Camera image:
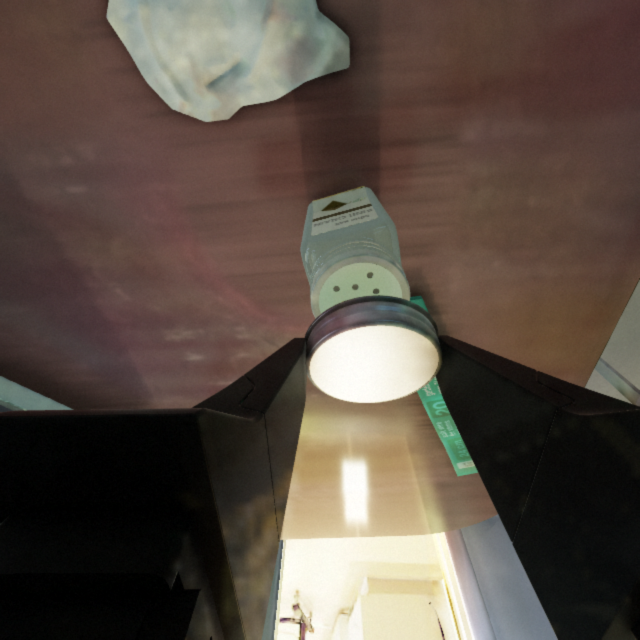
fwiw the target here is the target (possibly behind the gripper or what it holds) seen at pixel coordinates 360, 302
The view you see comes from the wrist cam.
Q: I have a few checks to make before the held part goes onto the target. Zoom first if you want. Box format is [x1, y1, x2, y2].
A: [260, 140, 530, 410]
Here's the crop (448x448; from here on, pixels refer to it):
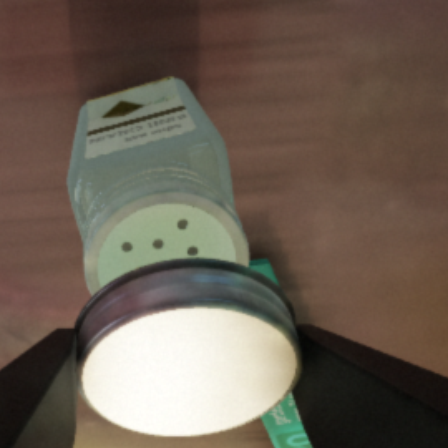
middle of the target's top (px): (167, 268)
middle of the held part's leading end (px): (181, 338)
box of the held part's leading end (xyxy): [73, 255, 295, 400]
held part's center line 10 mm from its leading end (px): (186, 378)
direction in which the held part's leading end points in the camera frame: [0.02, -0.71, 0.70]
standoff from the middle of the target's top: 22 mm
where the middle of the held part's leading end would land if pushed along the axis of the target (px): (170, 283)
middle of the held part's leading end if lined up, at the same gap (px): (178, 322)
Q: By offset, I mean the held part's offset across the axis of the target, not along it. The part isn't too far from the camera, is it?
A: Yes, it is.
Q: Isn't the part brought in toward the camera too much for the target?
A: No
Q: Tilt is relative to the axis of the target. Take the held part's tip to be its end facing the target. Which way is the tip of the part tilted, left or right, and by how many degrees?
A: Right, 3 degrees
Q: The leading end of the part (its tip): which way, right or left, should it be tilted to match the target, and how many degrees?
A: Left, 3°
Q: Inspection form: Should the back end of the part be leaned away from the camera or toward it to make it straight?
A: The back end should be leaned 12° toward the camera.
